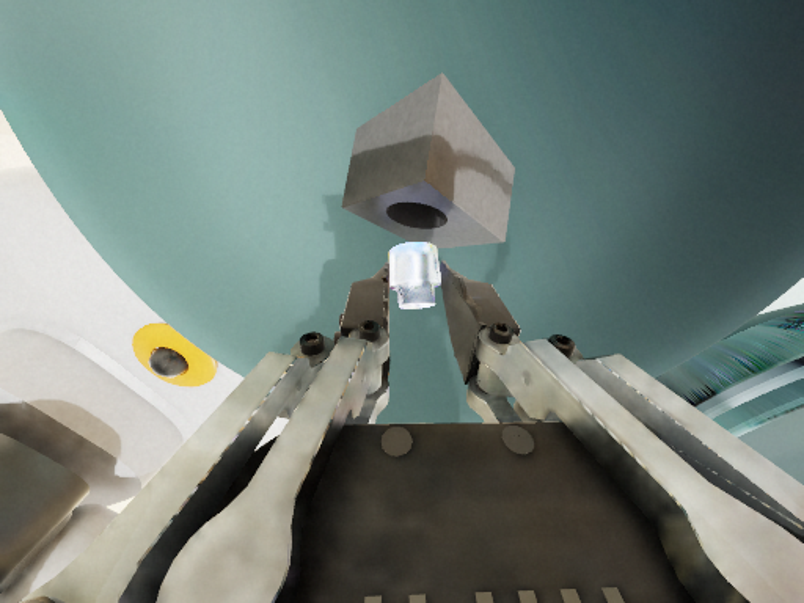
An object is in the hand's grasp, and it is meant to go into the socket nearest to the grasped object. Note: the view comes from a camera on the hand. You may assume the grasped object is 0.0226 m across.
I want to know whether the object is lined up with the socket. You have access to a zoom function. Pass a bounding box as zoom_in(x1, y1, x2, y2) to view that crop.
zoom_in(330, 170, 490, 330)
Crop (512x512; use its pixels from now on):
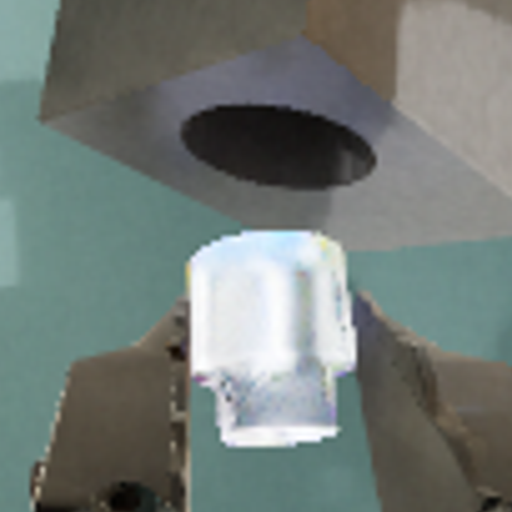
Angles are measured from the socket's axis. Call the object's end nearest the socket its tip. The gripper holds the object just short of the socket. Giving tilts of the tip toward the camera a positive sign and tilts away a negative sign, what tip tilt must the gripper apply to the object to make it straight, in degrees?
+6°
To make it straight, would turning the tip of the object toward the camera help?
Yes
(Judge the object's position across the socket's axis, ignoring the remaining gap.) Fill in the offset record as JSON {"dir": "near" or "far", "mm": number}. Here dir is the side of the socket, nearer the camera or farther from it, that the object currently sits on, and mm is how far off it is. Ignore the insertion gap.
{"dir": "far", "mm": 3.1}
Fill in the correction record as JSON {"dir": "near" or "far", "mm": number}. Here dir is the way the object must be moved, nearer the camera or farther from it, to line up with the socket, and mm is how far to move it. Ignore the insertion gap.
{"dir": "near", "mm": 3.1}
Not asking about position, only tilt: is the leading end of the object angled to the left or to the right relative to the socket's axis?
Left
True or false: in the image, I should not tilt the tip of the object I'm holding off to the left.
True
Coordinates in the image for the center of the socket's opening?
(277, 151)
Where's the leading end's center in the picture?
(264, 255)
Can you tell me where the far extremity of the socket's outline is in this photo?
(271, 186)
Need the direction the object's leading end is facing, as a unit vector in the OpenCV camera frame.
[-0.07, -0.98, 0.19]
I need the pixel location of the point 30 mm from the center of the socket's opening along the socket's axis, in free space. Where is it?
(242, 359)
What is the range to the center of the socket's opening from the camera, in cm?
12.9 cm
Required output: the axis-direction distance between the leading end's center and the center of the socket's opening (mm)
14.2 mm
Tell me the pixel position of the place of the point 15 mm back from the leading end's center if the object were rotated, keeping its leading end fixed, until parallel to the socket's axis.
(247, 358)
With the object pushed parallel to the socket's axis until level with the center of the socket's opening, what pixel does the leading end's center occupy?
(280, 160)
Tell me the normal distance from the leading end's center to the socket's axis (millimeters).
3.2 mm
